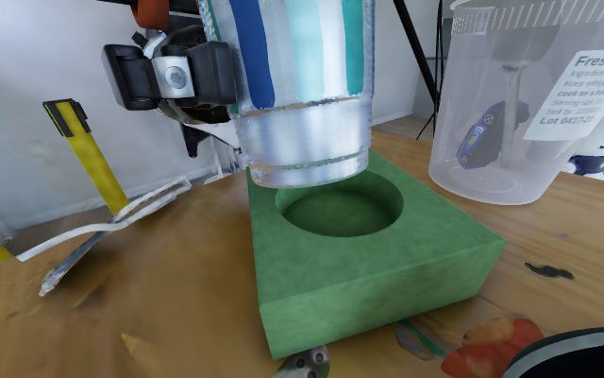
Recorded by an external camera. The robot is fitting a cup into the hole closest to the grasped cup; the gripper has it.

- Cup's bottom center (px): (309, 170)
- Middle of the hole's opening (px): (337, 193)
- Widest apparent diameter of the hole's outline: 128 px
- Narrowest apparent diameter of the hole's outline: 70 px
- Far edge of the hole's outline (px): (334, 166)
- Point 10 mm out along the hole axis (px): (337, 179)
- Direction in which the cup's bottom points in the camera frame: [0.15, 0.94, 0.31]
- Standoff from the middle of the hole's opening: 16 mm
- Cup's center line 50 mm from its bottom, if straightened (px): (305, 72)
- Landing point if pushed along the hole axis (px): (310, 193)

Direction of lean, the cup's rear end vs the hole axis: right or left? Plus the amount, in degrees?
Left, 7°

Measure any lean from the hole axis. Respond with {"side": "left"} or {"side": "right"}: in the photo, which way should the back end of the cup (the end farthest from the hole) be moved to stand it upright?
{"side": "right"}

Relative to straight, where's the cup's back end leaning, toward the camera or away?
It's leaning away from the camera.

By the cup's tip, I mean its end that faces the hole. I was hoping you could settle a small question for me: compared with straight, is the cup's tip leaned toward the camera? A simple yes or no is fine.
Yes
